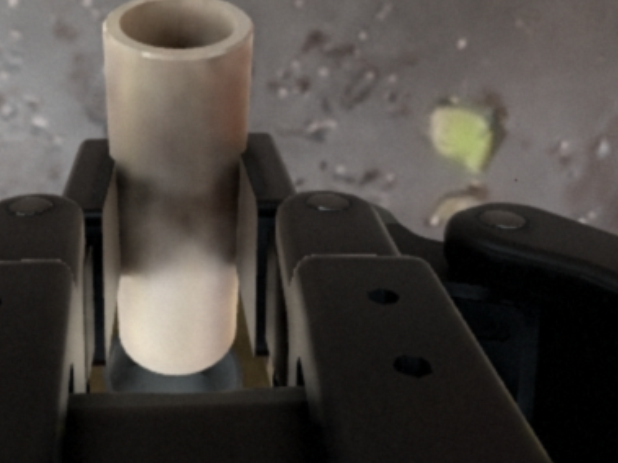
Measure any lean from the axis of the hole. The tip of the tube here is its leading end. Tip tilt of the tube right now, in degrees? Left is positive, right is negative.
-8°

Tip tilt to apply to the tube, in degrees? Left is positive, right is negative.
+8°

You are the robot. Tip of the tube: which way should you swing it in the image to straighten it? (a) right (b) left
b

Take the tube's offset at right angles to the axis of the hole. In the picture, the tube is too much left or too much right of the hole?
Too much left

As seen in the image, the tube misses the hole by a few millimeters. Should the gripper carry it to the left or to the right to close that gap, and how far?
To the right, 0.9 mm
